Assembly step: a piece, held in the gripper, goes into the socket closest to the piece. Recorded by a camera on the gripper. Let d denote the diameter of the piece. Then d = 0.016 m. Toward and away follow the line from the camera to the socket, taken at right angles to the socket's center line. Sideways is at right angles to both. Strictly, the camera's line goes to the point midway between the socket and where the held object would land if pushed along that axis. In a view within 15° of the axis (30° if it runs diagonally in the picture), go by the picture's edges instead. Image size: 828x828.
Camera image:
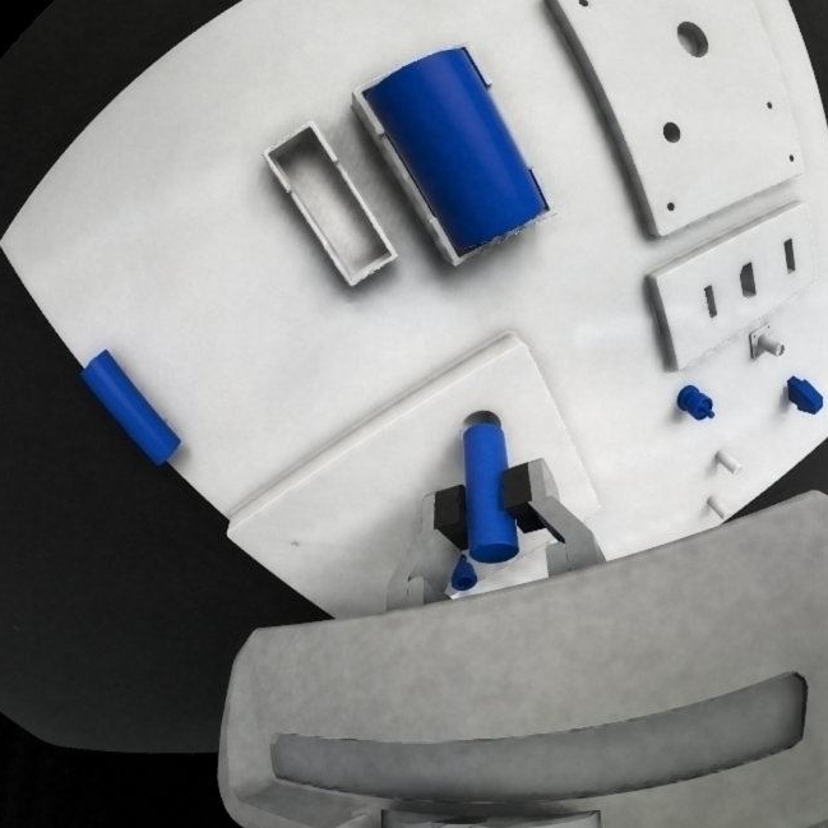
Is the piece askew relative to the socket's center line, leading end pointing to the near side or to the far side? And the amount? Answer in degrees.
12.7° to the near side
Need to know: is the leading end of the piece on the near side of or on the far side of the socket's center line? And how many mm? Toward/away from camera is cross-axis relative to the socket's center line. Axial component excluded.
0.5 mm to the near side
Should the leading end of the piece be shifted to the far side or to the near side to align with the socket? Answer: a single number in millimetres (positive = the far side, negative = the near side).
+0.5
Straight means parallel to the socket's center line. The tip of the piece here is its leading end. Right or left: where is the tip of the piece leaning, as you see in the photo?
right
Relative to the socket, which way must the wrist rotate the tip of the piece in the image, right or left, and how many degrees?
Left, 17.3 degrees
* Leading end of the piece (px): (483, 436)
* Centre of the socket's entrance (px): (480, 429)
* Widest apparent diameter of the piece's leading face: 42 px
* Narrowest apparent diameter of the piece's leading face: 27 px
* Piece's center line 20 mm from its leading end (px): (487, 479)
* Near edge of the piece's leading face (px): (475, 424)
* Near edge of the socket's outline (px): (471, 413)
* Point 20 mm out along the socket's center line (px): (495, 457)
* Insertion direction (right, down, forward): [-0.27, -0.52, 0.81]
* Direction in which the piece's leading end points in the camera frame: [-0.07, -0.78, 0.63]
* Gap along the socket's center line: 5.8 mm
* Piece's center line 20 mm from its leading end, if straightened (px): (499, 465)
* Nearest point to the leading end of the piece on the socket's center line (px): (484, 437)
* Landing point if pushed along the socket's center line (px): (479, 429)
